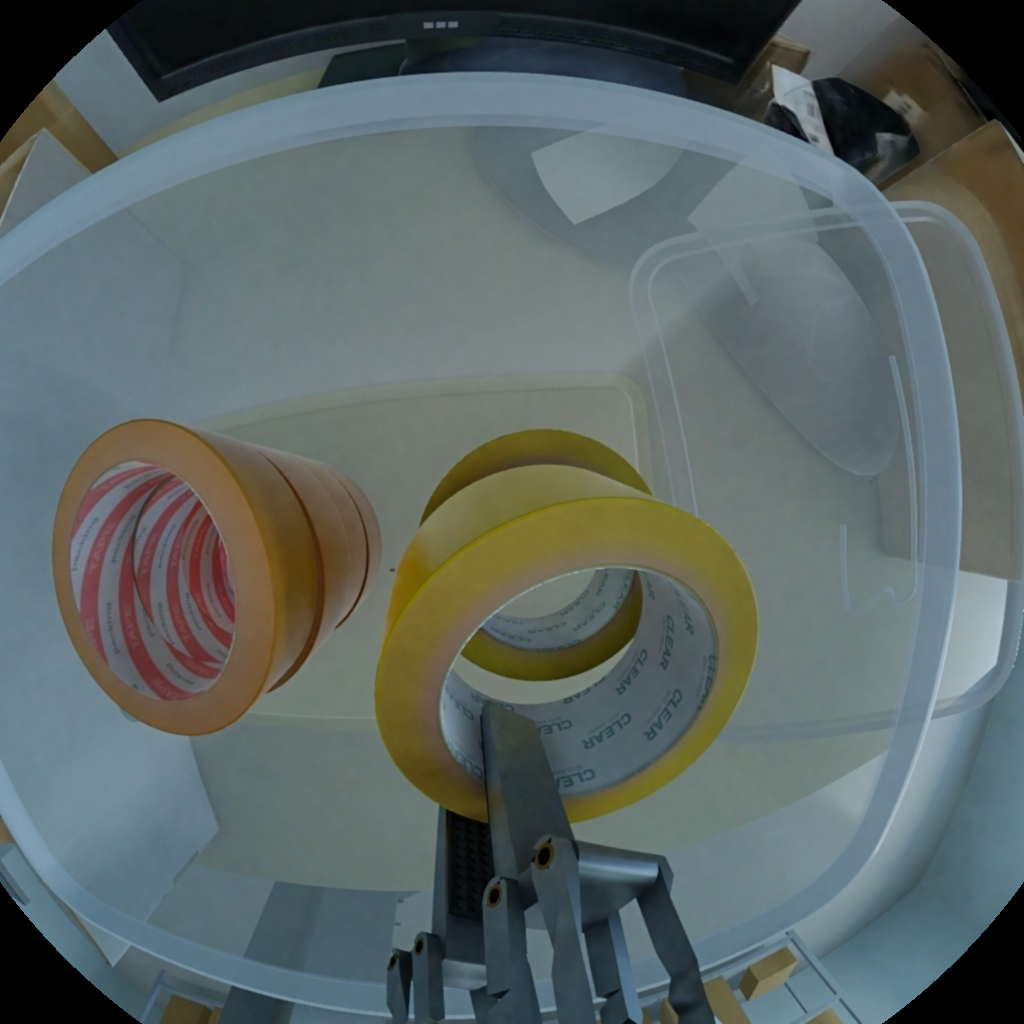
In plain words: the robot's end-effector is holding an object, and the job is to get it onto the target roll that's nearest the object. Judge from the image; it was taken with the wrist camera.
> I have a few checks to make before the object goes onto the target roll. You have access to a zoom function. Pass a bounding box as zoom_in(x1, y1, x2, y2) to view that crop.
zoom_in(180, 360, 790, 970)
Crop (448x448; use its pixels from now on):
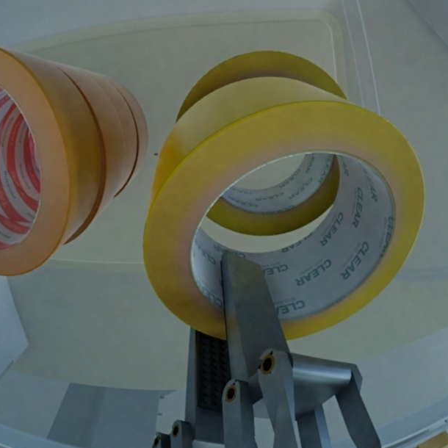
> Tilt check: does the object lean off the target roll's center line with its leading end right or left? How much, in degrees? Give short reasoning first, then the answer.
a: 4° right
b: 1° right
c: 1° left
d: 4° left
Leading end at (265, 185)
50 mm back along its center line: (293, 237)
If it were straight, that would be at (287, 217)
The difference has a component of 7.7 px right
At about 2.39 px/mm, that's 7.7 / 2.39 = 3.2 mm
Its back end leans asin(3.2 / 50) = 4° that way, so its leading end points left
Answer: d
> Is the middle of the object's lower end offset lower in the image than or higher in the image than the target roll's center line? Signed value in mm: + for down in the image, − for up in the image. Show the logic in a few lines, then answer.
Leading end at (265, 185), target roll at (269, 147)
Gap along the axis ≈ 20.4 mm
Pushed straight on, it lands at (259, 176)
Its miss has a component of 29.4 px down in the image
Scale that way ≈ 1.61 px/mm
Offset = 29.4 / 1.61 = 18.3 mm
Answer: 18.3
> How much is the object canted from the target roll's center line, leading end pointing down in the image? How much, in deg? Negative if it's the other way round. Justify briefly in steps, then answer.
Leading end at (265, 185)
50 mm back along its center line: (293, 237)
If it were straight, that would be at (287, 217)
The difference has a component of 21.6 px down in the image
At about 2.22 px/mm, that's 21.6 / 2.22 = 9.7 mm
Its back end leans asin(9.7 / 50) = 11° that way, so its leading end points up in the image
Answer: -11
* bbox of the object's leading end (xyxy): [155, 77, 361, 268]
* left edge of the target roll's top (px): (171, 148)
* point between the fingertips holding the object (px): (226, 283)
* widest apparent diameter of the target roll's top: 188 px
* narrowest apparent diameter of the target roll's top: 182 px
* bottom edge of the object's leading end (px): (259, 267)
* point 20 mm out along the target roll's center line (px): (276, 152)
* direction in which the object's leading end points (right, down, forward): [-0.17, -0.23, 0.96]
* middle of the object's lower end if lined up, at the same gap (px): (276, 152)
